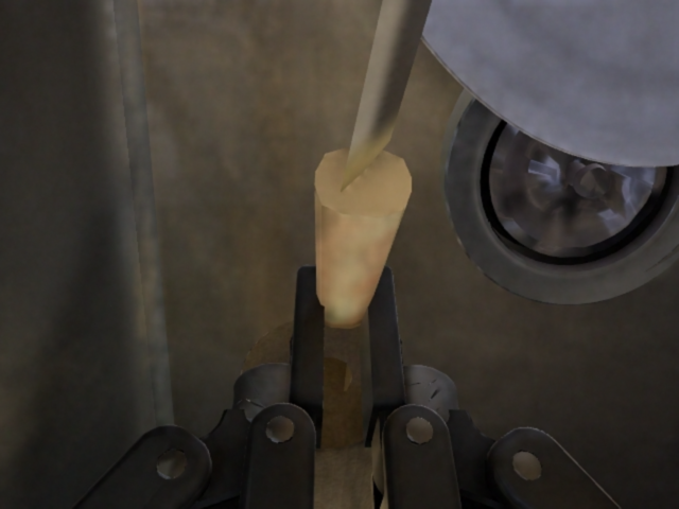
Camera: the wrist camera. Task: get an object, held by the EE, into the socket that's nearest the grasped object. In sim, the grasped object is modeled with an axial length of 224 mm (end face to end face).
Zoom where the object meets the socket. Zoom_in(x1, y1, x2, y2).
zoom_in(180, 149, 540, 509)
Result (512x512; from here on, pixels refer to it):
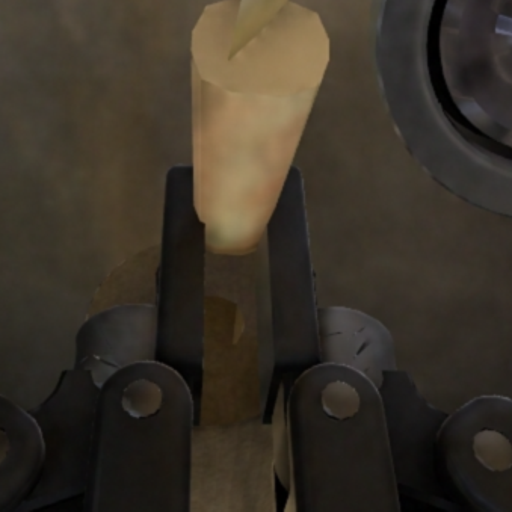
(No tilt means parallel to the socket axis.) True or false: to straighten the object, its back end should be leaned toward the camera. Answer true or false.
false
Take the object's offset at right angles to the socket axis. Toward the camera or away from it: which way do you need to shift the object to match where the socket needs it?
Toward
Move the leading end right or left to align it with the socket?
left
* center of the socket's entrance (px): (202, 320)
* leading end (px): (230, 227)
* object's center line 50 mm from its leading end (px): (257, 129)
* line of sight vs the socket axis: 38 degrees
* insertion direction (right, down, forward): [-0.06, 0.77, 0.63]
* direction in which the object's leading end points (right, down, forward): [-0.06, 0.33, 0.94]
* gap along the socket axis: 17.8 mm
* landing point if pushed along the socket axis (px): (224, 291)
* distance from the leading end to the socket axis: 8.5 mm
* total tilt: 31 degrees
